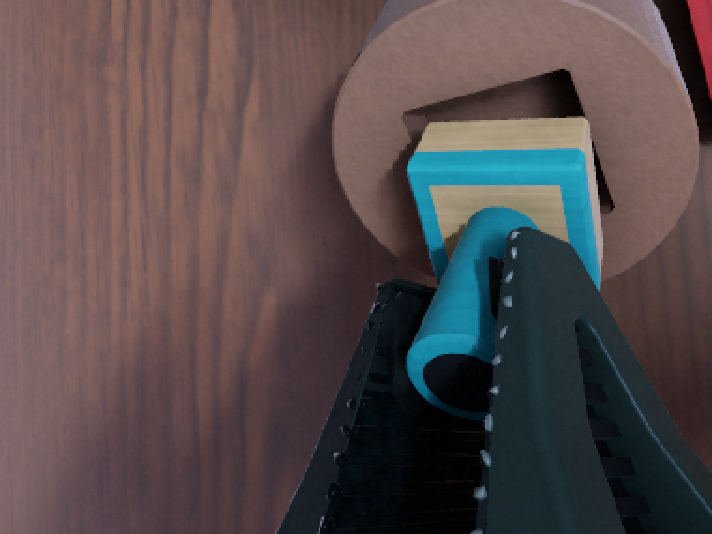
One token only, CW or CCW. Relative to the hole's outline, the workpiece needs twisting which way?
CCW

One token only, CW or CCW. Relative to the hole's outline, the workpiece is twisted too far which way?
CW

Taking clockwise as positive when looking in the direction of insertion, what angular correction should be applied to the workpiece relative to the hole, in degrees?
-10°

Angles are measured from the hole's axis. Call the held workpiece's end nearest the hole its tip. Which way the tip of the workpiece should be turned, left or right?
It should be turned to the left.

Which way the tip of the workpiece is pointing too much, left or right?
It points too much to the right.

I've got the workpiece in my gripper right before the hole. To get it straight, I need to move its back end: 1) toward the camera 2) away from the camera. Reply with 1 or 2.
1

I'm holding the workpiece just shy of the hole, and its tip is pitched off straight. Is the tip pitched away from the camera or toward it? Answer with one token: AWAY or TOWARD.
TOWARD

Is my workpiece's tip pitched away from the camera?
No.

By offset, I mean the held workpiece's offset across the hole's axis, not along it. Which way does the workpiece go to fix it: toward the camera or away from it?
Toward the camera, 0.8 mm.

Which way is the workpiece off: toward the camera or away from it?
Away from the camera, 0.8 mm.

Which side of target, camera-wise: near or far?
Far.

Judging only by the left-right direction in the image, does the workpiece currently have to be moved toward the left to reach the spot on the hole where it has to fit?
Yes

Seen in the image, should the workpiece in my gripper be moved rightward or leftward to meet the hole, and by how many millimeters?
Leftward, 1.9 mm

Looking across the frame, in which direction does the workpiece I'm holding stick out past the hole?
To the right.

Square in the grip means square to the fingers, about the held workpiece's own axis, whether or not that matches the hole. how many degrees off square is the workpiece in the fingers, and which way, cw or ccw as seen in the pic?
27° cw
